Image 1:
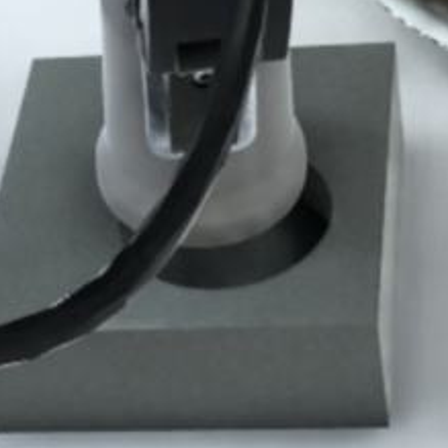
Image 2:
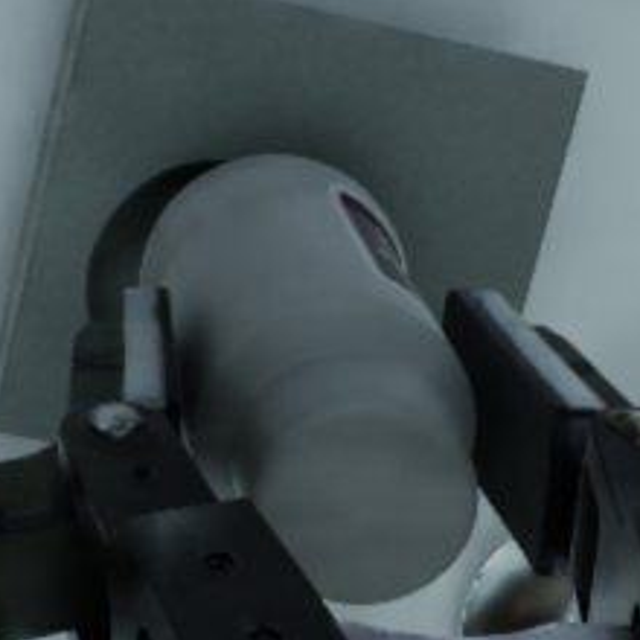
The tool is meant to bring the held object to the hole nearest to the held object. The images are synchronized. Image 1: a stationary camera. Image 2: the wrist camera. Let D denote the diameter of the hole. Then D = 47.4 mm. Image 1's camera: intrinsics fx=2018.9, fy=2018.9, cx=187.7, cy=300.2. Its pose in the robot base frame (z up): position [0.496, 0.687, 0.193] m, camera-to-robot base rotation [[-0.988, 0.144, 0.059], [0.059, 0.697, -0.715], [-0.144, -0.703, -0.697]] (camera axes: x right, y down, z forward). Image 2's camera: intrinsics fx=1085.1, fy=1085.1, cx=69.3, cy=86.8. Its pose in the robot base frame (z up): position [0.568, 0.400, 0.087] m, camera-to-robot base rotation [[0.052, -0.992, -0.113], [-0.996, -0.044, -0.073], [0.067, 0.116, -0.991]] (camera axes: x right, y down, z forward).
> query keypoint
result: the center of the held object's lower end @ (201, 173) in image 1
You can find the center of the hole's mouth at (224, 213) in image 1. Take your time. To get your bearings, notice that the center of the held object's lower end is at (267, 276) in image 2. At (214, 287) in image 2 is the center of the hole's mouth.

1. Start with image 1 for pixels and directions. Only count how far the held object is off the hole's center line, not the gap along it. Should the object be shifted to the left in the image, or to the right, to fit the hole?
It should be shifted to the right.

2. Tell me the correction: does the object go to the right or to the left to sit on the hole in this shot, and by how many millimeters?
To the right, 3.4 millimeters

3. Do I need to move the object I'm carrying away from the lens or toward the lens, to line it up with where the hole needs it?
I need to move it toward the lens.

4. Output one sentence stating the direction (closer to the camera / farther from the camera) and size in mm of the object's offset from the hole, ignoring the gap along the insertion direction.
The object is 8.6 mm farther from the camera.

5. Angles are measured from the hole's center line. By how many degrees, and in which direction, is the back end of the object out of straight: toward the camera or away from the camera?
6°, toward the camera

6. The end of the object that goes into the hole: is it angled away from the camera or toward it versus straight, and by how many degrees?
Away from the camera, 6°

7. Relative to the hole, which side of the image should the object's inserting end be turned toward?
Right
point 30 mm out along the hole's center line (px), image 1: (206, 108)
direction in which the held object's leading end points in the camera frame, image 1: [0.04, 0.64, 0.76]
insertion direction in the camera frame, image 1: [0.14, 0.70, 0.70]
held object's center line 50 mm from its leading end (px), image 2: (322, 417)
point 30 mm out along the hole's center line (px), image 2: (252, 344)
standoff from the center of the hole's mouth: 5.3 mm
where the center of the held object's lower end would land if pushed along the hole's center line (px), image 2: (260, 268)
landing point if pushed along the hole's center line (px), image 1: (205, 191)

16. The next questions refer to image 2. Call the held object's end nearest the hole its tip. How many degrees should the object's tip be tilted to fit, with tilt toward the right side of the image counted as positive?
-6°

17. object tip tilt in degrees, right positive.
6
